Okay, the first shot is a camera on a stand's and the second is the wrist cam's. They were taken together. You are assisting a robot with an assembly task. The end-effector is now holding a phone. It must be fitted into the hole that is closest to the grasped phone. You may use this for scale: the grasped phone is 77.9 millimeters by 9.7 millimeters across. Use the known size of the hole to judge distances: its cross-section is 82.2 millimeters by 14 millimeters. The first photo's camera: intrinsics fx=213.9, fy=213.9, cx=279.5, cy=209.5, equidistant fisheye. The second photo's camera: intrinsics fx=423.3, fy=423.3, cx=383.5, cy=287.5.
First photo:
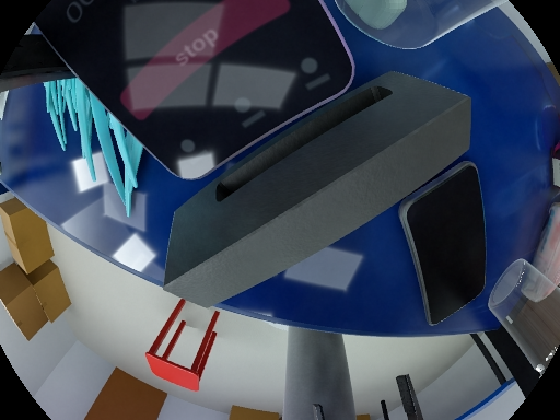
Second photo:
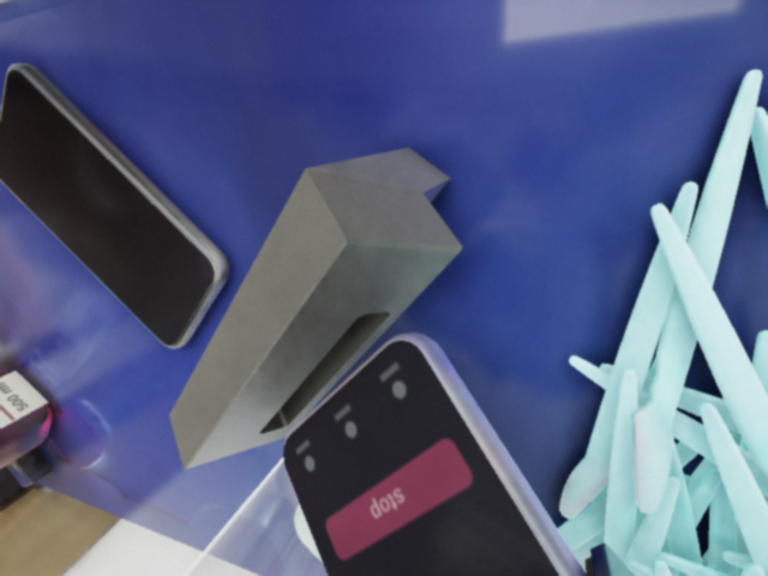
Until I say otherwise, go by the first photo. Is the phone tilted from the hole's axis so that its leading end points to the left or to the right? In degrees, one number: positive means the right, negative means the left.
1

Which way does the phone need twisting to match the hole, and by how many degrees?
Counterclockwise, 8°

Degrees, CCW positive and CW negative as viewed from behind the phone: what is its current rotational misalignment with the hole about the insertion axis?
-8°
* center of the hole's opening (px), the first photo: (301, 136)
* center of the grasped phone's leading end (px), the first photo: (266, 132)
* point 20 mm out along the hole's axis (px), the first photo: (274, 92)
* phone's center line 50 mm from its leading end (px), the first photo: (179, 22)
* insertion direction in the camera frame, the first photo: [0.50, 0.57, 0.65]
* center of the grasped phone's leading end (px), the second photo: (341, 387)
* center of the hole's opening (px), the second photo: (317, 380)
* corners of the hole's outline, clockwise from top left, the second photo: (360, 314), (392, 311), (287, 426), (257, 435)
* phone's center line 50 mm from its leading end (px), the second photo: (415, 536)
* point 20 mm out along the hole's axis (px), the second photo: (340, 431)
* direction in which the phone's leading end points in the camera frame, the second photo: [-0.48, -0.77, 0.43]
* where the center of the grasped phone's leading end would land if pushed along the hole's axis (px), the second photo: (331, 365)
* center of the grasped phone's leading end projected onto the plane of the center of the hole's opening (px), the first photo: (279, 149)
